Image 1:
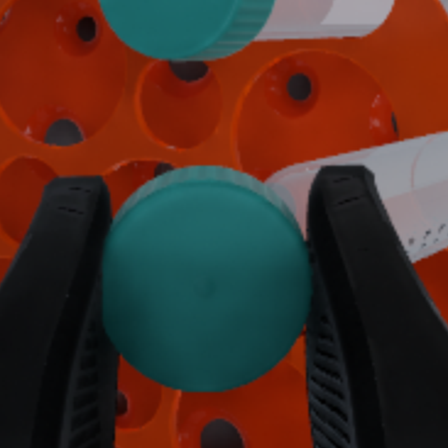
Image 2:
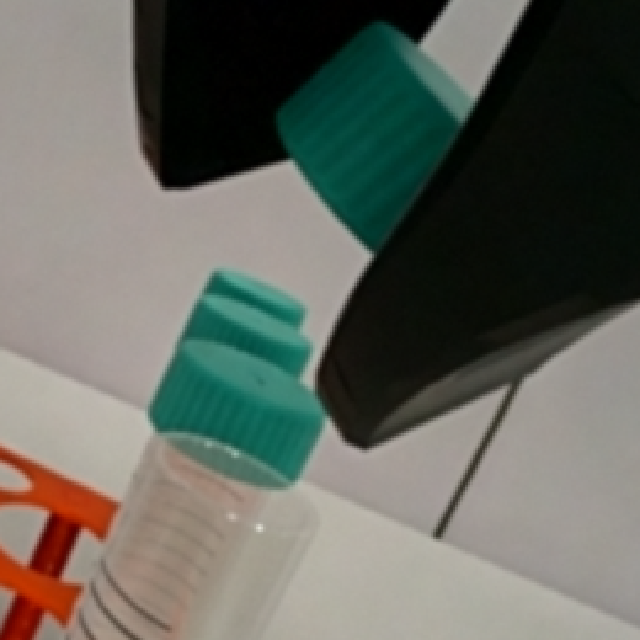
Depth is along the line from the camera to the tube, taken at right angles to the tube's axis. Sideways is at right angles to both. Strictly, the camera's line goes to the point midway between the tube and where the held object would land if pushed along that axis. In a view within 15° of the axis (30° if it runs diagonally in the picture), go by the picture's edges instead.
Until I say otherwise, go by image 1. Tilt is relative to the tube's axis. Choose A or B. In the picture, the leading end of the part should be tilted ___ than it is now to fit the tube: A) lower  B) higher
A

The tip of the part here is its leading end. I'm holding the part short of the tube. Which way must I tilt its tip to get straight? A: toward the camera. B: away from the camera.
A

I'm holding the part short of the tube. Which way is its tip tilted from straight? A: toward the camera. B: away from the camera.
B
